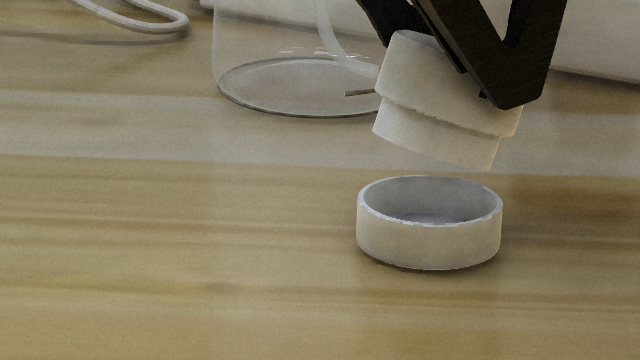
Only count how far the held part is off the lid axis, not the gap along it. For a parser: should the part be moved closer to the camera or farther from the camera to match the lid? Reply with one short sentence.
It should be moved closer to the camera.

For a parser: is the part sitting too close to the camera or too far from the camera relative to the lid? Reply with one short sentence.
It is too far from the camera.

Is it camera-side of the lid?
No.

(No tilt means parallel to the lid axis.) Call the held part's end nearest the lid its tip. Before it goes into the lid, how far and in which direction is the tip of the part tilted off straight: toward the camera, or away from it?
13° toward the camera

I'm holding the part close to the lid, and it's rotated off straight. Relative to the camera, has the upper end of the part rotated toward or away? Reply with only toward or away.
away

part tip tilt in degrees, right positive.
-16

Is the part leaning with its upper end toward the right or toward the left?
Its upper end is leaning toward the right.
